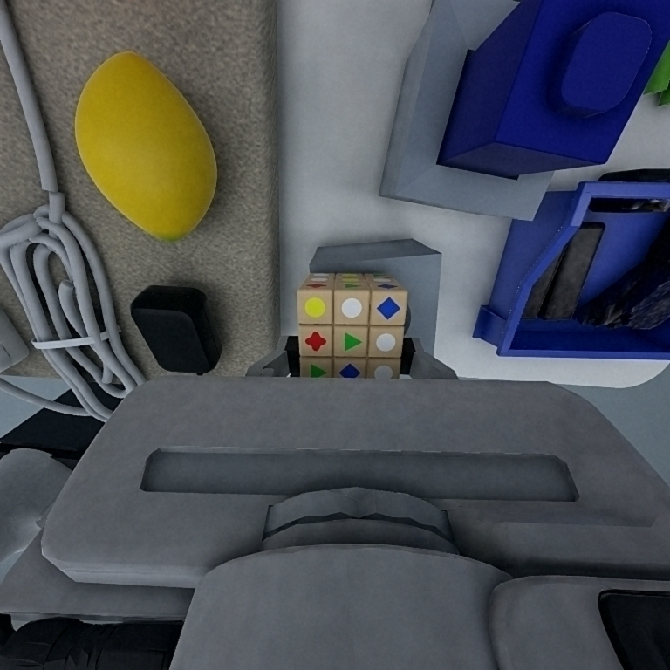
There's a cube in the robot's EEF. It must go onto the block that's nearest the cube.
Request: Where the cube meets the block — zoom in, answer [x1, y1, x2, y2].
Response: [220, 120, 530, 430]
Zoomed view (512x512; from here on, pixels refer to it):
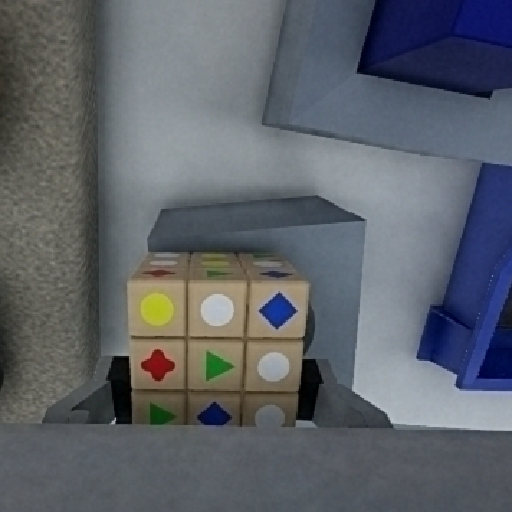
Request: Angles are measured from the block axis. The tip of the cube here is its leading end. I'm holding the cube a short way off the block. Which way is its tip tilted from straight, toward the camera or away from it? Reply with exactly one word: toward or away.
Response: away
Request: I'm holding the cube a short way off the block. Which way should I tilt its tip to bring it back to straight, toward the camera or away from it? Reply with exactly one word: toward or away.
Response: toward
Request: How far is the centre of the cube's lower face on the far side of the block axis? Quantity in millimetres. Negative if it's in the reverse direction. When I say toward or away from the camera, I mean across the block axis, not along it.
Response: -12.8
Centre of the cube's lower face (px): (211, 317)
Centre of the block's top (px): (257, 330)
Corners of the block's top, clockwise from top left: (146, 238), (367, 220), (351, 408), (169, 419)
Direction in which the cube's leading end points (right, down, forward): [0.02, -0.36, 0.93]
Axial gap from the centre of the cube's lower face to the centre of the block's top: 4.2 mm
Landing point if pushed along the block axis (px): (211, 313)
